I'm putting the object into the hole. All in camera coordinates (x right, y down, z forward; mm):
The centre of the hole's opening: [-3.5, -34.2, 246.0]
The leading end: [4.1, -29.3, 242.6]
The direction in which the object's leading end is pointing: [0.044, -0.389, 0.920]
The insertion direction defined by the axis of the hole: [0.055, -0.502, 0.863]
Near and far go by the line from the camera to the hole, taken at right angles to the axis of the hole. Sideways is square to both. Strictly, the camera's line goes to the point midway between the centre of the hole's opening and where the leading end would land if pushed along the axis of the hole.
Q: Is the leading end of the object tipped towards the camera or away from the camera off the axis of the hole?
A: Away

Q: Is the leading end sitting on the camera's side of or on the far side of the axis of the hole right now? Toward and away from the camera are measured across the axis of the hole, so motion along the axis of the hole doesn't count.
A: Far side

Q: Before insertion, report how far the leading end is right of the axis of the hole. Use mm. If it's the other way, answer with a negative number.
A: 8.1
